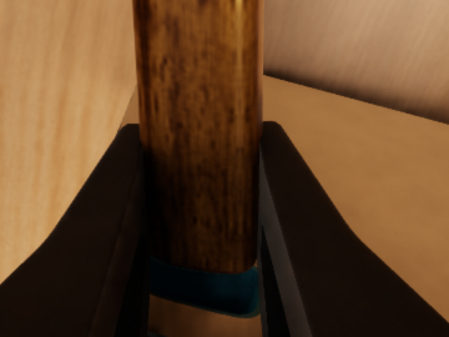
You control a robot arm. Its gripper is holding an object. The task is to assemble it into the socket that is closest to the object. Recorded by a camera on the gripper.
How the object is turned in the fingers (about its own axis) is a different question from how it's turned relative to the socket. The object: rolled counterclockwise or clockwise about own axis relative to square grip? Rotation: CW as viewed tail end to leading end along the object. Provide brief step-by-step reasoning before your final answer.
Across its leading end, its midline runs from (160, 251) to (250, 264)
Square in the fingers, that would run from (158, 258) to (251, 256)
So it's rolled about 12° clockwise
Answer: clockwise
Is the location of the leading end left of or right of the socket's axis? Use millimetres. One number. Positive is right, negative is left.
-0.5
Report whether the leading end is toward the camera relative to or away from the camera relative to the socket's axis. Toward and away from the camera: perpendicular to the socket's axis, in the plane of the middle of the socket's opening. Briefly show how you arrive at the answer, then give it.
Leading end at (204, 257), socket at (201, 278)
Gap along the axis ≈ 2.7 mm
Pushed straight in, it lands at (201, 269)
Its miss has a component of 7.9 px away from the camera
Scale that way ≈ 4.67 px/mm
Offset = 7.9 / 4.67 = 1.7 mm
Answer: away
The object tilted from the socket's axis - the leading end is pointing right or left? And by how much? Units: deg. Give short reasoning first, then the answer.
Leading end at (204, 257)
30 mm back along its center line: (200, 98)
If it were straight, that would be at (252, 101)
The difference has a component of 50.3 px left
At about 7.57 px/mm, that's 50.3 / 7.57 = 6.6 mm
Its tail end leans asin(6.6 / 30) = 13° that way, so its leading end points right
Answer: 13° right
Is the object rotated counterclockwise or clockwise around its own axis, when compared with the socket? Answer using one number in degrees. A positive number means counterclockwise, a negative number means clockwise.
-3
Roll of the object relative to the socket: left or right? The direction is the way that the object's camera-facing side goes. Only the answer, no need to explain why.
left
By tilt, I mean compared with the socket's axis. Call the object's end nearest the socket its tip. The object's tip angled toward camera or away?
away
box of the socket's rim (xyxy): [141, 244, 259, 314]
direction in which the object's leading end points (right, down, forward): [0.01, 0.78, 0.62]
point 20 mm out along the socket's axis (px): (231, 181)
